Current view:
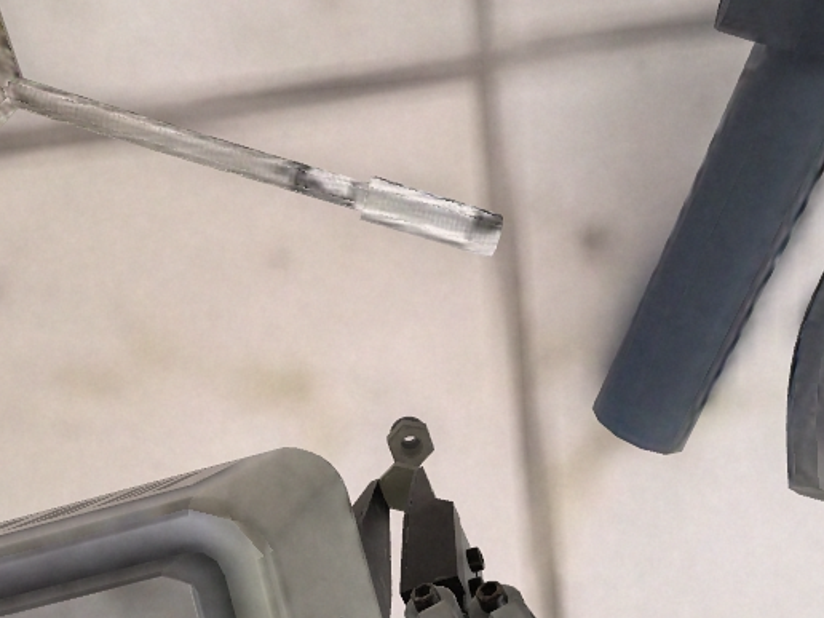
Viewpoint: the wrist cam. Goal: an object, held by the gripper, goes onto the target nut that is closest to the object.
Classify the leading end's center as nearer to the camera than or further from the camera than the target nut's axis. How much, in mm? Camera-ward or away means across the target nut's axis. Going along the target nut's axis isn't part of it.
Nearer, 0.7 mm
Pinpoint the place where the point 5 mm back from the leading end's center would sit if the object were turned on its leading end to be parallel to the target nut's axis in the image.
[404, 491]
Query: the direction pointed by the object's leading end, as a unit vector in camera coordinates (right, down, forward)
[0.10, -0.18, 0.98]
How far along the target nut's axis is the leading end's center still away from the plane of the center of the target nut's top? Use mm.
29.9 mm
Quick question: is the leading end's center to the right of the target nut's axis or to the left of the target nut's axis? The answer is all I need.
Left
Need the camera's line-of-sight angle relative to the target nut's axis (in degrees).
22 deg
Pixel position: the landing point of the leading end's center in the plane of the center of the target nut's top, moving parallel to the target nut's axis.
[400, 445]
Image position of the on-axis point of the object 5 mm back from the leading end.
[402, 491]
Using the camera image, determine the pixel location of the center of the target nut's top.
[411, 446]
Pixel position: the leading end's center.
[404, 484]
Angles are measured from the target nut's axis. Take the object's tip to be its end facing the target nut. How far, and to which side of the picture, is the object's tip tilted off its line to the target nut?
7° to the right
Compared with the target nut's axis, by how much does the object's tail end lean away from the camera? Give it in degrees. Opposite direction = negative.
-3
